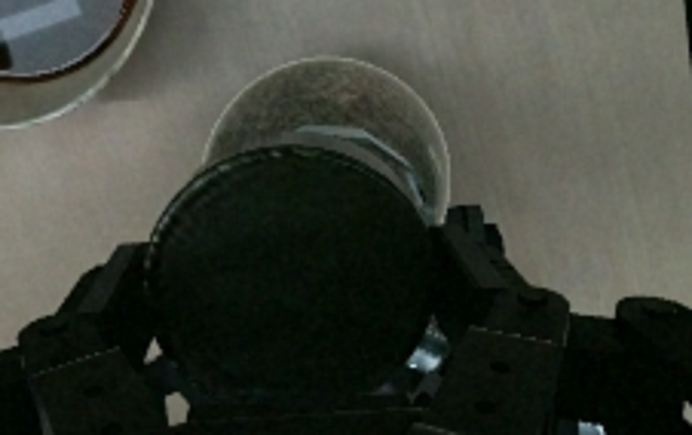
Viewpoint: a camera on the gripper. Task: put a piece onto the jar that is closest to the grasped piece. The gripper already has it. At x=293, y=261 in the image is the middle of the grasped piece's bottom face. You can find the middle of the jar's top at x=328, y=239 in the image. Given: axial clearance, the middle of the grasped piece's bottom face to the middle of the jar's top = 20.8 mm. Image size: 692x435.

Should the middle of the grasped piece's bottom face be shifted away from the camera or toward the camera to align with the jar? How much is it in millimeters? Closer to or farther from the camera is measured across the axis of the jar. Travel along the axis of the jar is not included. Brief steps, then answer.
Leading end at x=293, y=261, jar at x=328, y=239
Gap along the axis ≈ 20.8 mm
Pushed straight on, it lands at x=290, y=233
Its miss has a component of 12.6 px toward the camera
Scale that way ≈ 3.3 px/mm
Offset = 12.6 / 3.3 = 3.8 mm
Answer: away, 3.8 mm
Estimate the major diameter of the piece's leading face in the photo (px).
267 px
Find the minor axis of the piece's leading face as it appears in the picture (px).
247 px
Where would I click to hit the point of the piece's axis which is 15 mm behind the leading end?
x=295, y=287
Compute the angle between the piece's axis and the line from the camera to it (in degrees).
23°
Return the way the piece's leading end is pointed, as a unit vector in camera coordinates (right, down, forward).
[-0.03, -0.28, 0.96]
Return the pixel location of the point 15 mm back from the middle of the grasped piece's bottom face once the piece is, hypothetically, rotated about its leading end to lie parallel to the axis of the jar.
x=295, y=287
